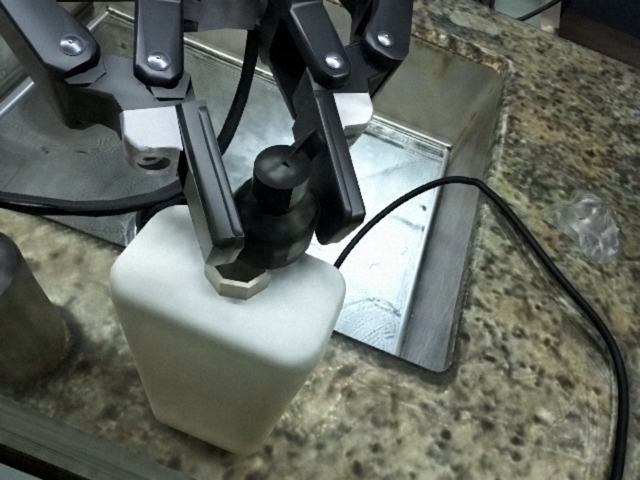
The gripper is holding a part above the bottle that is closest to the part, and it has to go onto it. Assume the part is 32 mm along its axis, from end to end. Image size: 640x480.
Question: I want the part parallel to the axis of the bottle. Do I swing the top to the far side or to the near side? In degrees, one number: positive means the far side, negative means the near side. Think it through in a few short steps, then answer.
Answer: If it were straight, the part would be seen about 32° from end-on
It's seen about 32° from end-on
Its top leans 32 - 32 = 0°
Final answer: 0
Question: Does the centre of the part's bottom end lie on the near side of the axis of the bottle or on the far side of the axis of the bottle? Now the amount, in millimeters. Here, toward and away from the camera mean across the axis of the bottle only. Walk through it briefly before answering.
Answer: Bottom at (270, 233), bottle at (241, 255)
Gap along the axis ≈ 1.3 mm
Pushed straight on, it lands at (269, 235)
Its miss has a component of 24.7 px to the far side
Scale that way ≈ 3.05 px/mm
Offset = 24.7 / 3.05 = 8.1 mm
Final answer: 8.1 mm to the far side
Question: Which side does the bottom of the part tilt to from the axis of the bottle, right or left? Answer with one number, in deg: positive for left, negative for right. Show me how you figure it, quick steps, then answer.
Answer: Bottom at (270, 233)
30 mm back along its center line: (283, 167)
If it were straight, that would be at (285, 167)
The difference has a component of 2.0 px left
At about 4.29 px/mm, that's 2.0 / 4.29 = 0.5 mm
Its top leans asin(0.5 / 30) = 1° that way, so its bottom points right
Final answer: -1
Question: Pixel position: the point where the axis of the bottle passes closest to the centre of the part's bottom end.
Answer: (241, 253)
